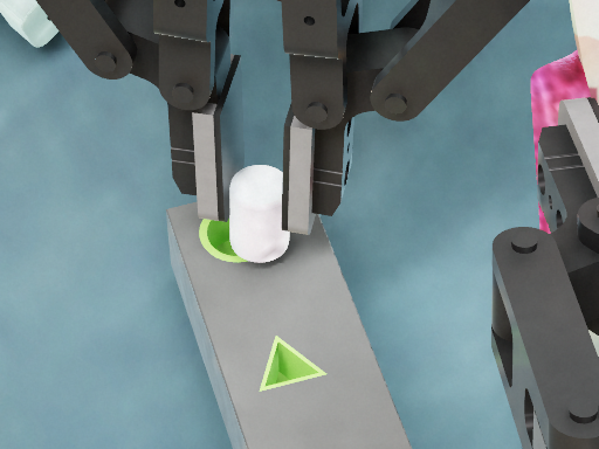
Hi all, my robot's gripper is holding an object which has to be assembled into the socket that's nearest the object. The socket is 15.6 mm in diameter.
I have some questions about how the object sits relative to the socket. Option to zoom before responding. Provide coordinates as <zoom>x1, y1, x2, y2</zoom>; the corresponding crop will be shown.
<zoom>210, 150, 410, 350</zoom>
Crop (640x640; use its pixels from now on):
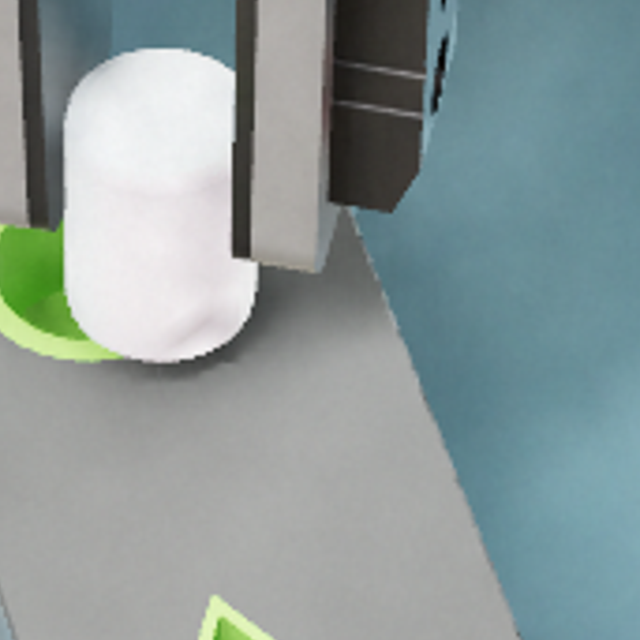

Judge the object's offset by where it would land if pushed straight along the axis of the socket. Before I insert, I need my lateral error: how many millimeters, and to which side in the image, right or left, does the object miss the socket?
5 mm, right

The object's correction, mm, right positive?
-5 mm

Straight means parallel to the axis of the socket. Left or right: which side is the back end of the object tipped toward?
Right

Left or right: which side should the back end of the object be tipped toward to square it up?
Left

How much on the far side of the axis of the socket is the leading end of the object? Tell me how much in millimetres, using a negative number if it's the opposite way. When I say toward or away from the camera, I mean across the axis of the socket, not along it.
-6

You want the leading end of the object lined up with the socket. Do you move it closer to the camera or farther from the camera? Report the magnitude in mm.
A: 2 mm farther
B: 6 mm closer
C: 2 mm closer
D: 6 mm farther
D

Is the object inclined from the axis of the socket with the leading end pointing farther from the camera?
no

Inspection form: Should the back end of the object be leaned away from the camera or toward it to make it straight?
The back end should be leaned 4.0° toward the camera.

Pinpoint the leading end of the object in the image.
(160, 298)

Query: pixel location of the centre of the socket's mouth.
(91, 262)

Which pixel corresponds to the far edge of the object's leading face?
(157, 229)

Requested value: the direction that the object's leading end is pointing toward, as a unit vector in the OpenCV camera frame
[-0.02, 0.68, 0.73]

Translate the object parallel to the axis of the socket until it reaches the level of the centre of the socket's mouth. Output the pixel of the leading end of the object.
(161, 314)

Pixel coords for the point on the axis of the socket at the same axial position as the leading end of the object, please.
(90, 246)
